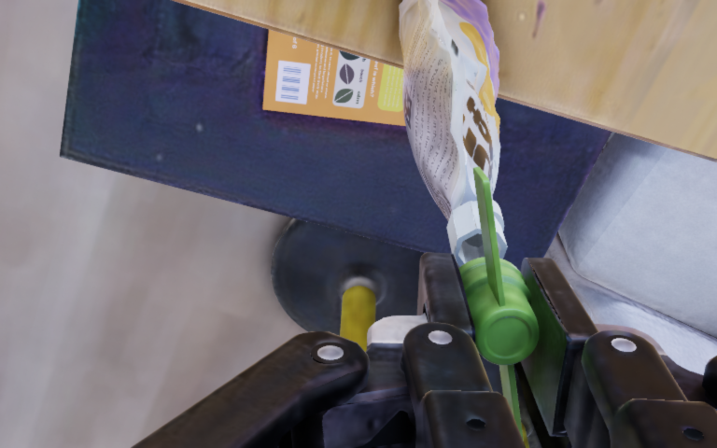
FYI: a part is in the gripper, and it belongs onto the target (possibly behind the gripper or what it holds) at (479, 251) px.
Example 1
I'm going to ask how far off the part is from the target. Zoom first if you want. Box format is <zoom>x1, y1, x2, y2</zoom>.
<zoom>430, 180, 650, 400</zoom>
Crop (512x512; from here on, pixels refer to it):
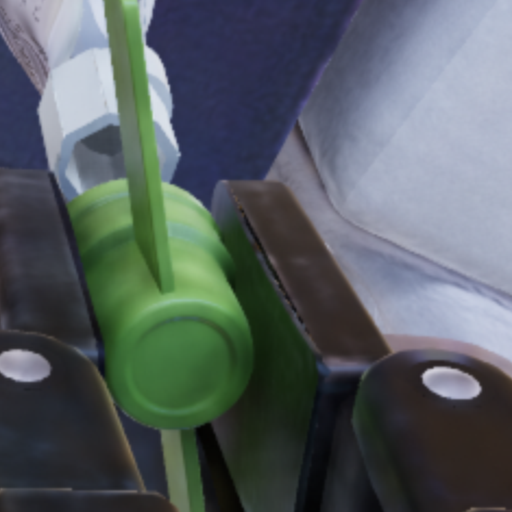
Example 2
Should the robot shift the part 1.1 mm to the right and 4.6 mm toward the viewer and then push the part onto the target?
No. Tilt the part's tail end 7.7 degrees to the left and 10.0 degrees away from the viewer, pivoting on its leading end. Then make that move, and push it straight on.
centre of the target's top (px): x=115, y=166
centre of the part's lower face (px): x=126, y=263
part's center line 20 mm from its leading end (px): x=184, y=368
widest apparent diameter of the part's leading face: 194 px
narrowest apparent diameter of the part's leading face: 168 px
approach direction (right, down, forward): [0.00, -0.54, 0.84]
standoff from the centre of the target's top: 9.5 mm
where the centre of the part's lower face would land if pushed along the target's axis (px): x=112, y=204
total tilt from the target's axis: 12.6 degrees
